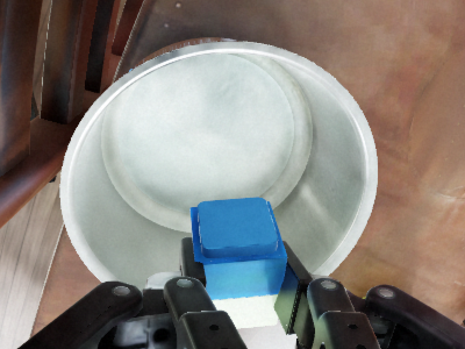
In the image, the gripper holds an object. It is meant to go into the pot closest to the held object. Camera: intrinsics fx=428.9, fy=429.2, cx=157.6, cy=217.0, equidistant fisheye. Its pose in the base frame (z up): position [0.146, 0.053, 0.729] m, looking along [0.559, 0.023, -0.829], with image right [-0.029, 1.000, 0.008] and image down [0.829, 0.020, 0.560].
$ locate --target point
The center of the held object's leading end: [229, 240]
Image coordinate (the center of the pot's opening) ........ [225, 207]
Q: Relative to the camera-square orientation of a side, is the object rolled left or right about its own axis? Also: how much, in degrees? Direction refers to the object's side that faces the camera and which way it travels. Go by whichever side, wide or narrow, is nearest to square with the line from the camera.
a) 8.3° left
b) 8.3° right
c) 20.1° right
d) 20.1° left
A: b

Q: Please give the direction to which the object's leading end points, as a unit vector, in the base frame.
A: [-0.09, 0.01, -1.00]

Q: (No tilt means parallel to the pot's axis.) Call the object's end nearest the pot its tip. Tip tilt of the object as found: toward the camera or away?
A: As found, the tip is tilted 4.5° toward the camera.

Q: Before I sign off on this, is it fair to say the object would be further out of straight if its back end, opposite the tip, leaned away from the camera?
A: Yes

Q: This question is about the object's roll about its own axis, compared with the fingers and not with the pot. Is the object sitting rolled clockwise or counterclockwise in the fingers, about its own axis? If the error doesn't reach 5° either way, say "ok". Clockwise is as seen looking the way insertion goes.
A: counterclockwise

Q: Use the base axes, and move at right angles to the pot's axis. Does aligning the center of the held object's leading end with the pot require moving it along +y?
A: yes

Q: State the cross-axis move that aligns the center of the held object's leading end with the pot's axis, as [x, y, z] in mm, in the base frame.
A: [-0.7, 1.6, 0.0]
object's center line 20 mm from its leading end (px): [236, 274]
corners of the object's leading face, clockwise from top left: [189, 207], [269, 200], [263, 268], [194, 274]
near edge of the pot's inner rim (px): [185, 55]
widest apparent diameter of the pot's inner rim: 307 px
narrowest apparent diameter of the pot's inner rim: 263 px
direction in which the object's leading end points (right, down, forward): [0.00, -0.63, 0.78]
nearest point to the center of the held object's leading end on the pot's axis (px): [233, 238]
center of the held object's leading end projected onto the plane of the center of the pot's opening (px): [222, 209]
